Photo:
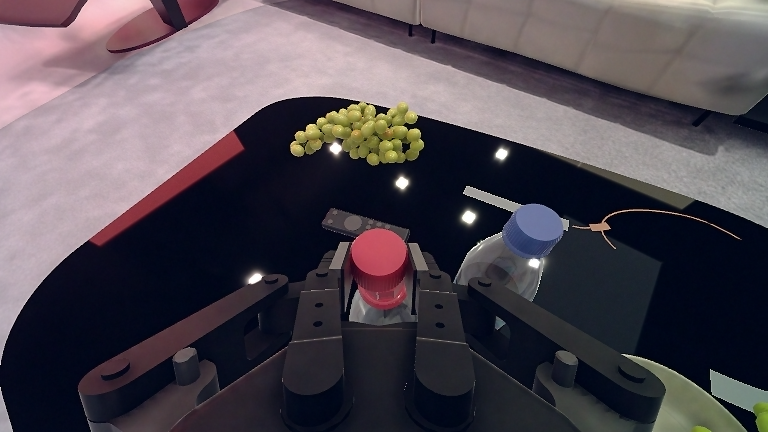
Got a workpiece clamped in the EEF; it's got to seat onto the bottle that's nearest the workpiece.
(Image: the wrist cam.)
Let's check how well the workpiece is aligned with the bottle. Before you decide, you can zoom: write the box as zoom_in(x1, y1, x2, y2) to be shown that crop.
zoom_in(340, 210, 450, 320)
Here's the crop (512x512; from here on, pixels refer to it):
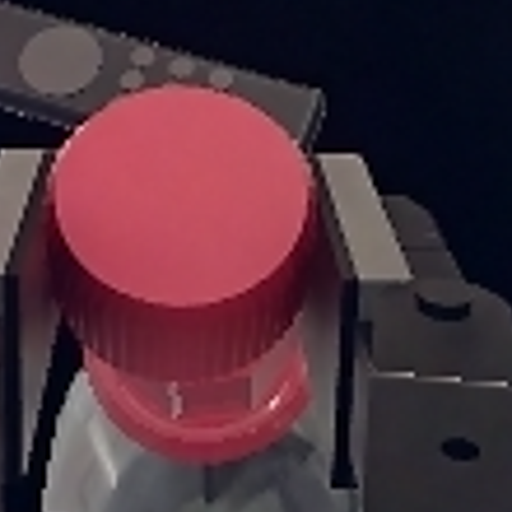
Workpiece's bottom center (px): [179, 259]
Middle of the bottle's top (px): [198, 288]
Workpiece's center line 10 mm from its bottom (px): [180, 217]
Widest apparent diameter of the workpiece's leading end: 260 px
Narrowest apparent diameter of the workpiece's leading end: 233 px
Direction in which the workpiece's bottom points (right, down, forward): [-0.02, 0.61, 0.79]
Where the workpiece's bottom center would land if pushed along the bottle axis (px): [183, 282]
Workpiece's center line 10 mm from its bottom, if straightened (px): [174, 222]
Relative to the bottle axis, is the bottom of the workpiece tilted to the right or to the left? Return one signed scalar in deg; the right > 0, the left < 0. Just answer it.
-5
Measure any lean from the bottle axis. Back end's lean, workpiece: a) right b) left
a
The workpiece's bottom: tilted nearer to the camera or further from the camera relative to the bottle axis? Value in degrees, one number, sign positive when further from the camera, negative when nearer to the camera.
-3
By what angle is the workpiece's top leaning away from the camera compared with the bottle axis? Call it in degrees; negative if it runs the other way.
3
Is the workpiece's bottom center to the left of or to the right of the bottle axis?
Left
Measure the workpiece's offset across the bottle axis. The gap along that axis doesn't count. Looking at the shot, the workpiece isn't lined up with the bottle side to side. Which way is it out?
Left
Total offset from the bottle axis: 2.0 mm
